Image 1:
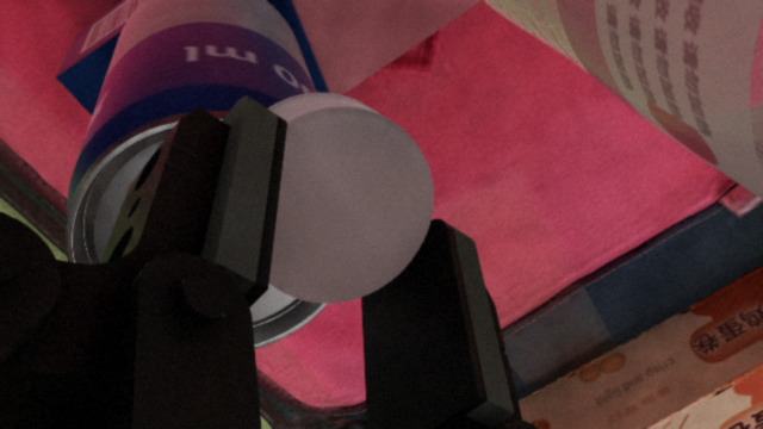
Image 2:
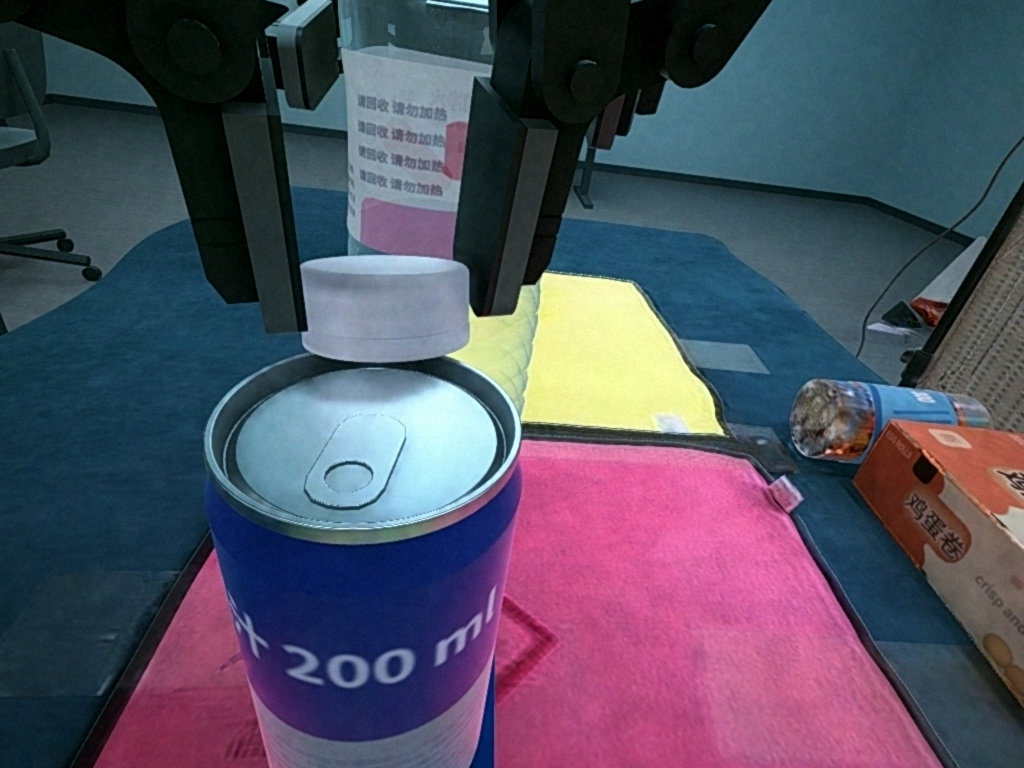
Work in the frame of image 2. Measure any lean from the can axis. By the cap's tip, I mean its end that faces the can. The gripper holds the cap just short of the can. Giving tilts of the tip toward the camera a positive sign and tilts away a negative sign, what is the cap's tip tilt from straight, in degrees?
+13°
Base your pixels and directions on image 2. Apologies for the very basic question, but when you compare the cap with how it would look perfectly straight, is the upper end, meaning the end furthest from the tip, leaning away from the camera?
Yes
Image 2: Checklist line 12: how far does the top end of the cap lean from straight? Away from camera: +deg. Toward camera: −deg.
13°
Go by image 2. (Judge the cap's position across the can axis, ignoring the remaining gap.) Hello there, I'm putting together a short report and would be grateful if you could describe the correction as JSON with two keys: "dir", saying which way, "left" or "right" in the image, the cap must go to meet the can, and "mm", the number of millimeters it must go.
{"dir": "left", "mm": 2.9}
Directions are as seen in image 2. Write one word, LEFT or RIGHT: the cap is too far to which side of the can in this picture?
RIGHT
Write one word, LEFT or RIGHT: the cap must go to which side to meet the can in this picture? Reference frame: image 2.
LEFT
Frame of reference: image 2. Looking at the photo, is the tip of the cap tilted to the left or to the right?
To the right.
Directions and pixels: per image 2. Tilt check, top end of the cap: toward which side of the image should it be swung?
Right
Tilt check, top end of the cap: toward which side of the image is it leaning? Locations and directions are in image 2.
Left
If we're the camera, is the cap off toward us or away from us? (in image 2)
away from us
